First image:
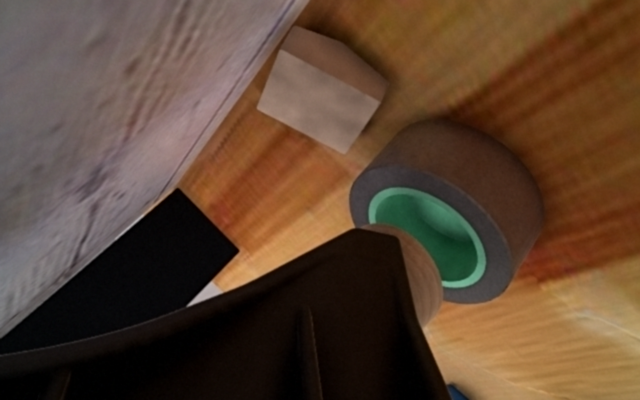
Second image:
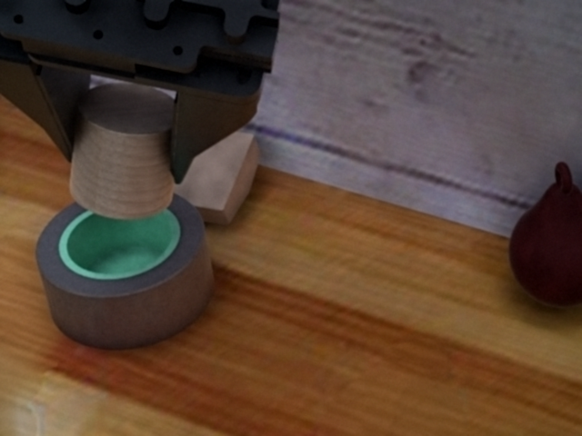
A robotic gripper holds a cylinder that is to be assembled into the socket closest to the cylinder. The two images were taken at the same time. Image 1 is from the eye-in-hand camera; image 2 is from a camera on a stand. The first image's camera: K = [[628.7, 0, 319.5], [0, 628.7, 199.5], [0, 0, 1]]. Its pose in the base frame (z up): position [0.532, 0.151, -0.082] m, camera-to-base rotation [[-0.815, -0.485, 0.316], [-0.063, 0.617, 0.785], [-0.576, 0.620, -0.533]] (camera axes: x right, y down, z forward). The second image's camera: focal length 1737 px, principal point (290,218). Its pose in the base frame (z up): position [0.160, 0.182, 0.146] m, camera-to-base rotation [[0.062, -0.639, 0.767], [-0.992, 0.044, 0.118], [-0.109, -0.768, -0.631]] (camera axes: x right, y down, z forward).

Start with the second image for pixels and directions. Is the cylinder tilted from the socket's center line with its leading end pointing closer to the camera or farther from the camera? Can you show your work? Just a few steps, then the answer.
If it were straight, the cylinder would be seen about 53° from end-on
It's seen about 58° from end-on
Its rear end leans 58 - 53 = 5° farther from the camera, so its leading end points closer to the camera
Final answer: Closer
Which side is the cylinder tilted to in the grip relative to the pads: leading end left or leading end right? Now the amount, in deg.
0°
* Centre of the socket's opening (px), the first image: (424,239)
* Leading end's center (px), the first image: (393,275)
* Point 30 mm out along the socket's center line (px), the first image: (367,315)
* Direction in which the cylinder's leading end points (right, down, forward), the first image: [0.65, -0.38, 0.66]
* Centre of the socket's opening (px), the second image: (119,238)
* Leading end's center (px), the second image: (121,192)
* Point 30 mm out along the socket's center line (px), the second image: (102,160)
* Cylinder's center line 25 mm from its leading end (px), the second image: (129,119)
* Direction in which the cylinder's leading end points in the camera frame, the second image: [-0.15, 0.84, 0.53]
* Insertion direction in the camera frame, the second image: [0.11, 0.77, 0.63]
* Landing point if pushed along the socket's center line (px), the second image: (131,237)
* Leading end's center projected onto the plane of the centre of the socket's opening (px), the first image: (425,231)
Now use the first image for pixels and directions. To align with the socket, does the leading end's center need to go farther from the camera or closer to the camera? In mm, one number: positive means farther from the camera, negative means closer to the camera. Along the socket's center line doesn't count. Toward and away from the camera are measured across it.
3.4
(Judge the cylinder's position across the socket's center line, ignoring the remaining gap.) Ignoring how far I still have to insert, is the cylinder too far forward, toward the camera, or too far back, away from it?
It's too far forward.
